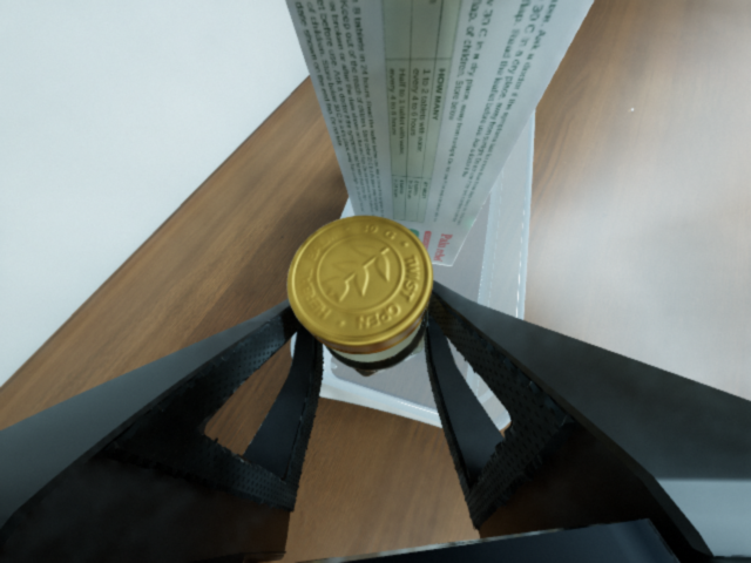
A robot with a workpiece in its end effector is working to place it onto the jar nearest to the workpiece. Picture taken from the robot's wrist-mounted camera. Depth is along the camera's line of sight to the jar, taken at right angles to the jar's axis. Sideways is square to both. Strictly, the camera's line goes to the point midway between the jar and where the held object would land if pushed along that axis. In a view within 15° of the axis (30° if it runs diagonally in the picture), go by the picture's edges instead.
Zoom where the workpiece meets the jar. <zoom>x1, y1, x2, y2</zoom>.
<zoom>250, 230, 480, 460</zoom>
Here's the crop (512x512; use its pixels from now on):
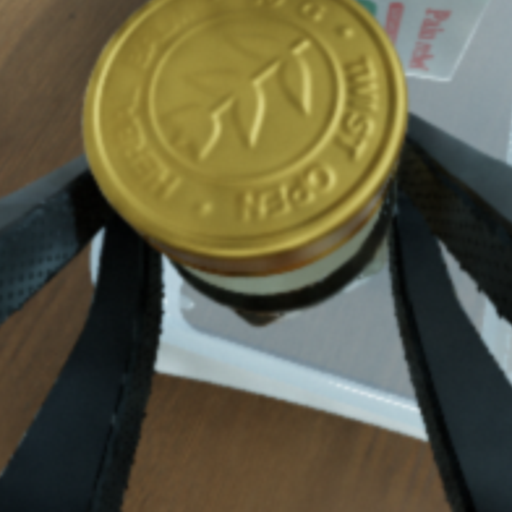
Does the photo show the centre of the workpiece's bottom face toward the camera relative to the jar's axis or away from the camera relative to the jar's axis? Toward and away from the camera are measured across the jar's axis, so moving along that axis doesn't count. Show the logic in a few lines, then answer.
Bottom at [251, 125], jar at [262, 163]
Gap along the axis ≈ 5.0 mm
Pushed straight on, it lands at [256, 138]
Its miss has a component of 26.0 px away from the camera
Scale that way ≈ 6.51 px/mm
Offset = 26.0 / 6.51 = 4.0 mm
Answer: away
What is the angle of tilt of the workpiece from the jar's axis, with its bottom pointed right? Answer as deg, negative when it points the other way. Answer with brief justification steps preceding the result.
Bottom at [251, 125]
10 mm back along its center line: [242, 90]
If it were straight, that would be at [239, 96]
The difference has a component of 4.7 px right
At about 8.4 px/mm, that's 4.7 / 8.4 = 0.6 mm
Its upper end leans asin(0.6 / 10) = 3° that way, so its bottom points left
Answer: -3
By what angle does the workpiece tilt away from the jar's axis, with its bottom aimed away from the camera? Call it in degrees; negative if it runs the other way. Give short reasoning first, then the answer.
If it were straight, the workpiece would be seen about 22° from end-on
It's seen about 26° from end-on
Its upper end leans 26 - 22 = 4° away from the camera, so its bottom points toward the camera
Answer: -4
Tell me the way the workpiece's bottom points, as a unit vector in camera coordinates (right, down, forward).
[0.06, 0.44, 0.90]
